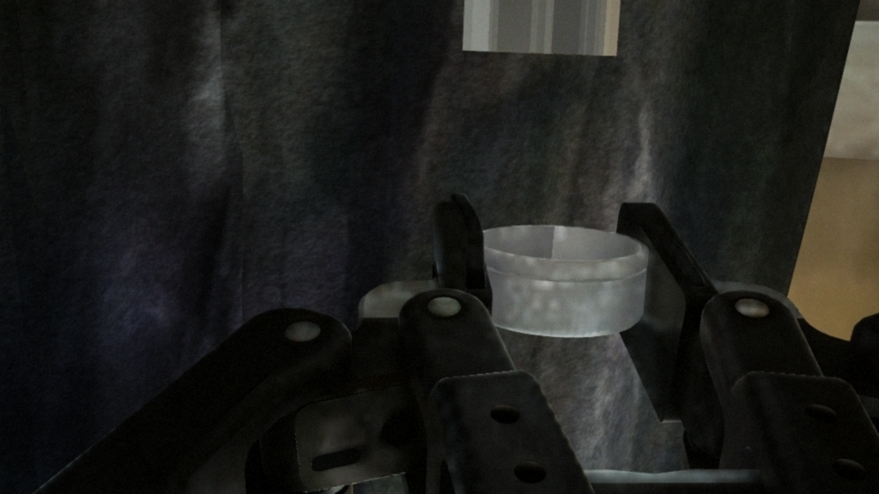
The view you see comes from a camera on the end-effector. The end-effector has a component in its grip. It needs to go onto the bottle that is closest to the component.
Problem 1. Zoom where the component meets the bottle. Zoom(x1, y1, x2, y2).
zoom(390, 10, 800, 420)
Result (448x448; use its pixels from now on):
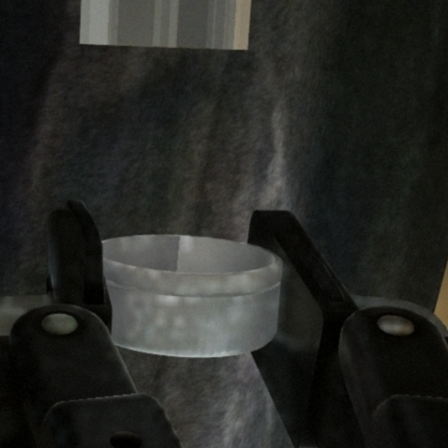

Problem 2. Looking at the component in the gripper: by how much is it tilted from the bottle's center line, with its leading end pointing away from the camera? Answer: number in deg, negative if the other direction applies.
-0.6

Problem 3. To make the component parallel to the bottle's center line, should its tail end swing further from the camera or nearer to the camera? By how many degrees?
0.6° nearer

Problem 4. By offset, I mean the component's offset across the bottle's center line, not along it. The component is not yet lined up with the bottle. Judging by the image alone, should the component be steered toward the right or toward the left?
Toward the left

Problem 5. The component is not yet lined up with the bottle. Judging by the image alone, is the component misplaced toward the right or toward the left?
Toward the right

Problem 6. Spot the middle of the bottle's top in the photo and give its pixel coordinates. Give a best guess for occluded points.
(164, 47)

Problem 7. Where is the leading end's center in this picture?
(184, 252)

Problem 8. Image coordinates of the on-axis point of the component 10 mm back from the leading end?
(180, 317)

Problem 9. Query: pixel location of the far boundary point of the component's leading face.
(184, 234)

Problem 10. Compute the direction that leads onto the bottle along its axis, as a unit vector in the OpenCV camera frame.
[0.03, -0.98, -0.20]

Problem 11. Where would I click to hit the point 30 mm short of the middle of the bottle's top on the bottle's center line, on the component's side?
(152, 257)

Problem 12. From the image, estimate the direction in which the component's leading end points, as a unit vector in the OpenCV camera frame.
[0.03, -0.98, -0.21]

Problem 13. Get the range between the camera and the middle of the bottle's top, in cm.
15.0 cm

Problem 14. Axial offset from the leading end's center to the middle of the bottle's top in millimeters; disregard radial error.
29.8 mm

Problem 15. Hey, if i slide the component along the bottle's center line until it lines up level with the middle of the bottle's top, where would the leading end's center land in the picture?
(197, 48)
